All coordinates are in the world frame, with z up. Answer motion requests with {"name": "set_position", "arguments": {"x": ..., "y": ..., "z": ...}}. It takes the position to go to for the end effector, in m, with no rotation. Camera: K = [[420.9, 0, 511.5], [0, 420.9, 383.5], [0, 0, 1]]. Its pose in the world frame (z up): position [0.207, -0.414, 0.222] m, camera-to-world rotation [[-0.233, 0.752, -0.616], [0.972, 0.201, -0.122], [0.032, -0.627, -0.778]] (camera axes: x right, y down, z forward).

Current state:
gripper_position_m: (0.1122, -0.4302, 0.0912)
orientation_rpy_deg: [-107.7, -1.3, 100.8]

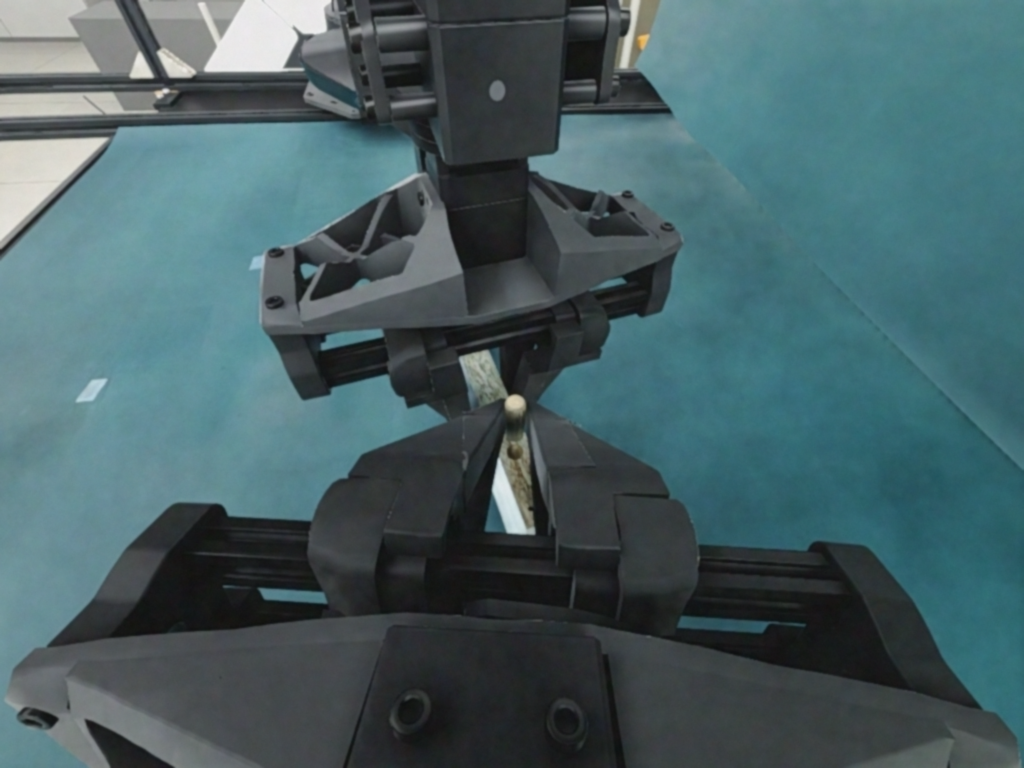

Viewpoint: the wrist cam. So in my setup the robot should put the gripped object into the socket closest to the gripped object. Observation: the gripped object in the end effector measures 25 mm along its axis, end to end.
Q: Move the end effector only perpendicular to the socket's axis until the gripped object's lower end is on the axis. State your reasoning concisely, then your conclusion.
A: Now at (0.1122, -0.4302, 0.0912)
Move by (-0.0024, 0.0003, 0.0000)
x: 0.1122 - 0.0024 = 0.1098
y: -0.4302 + 0.0003 = -0.4299
z: 0.0912 + 0.0000 = 0.0912
Final answer: {"name": "set_position", "arguments": {"x": 0.1098, "y": -0.4299, "z": 0.0912}}
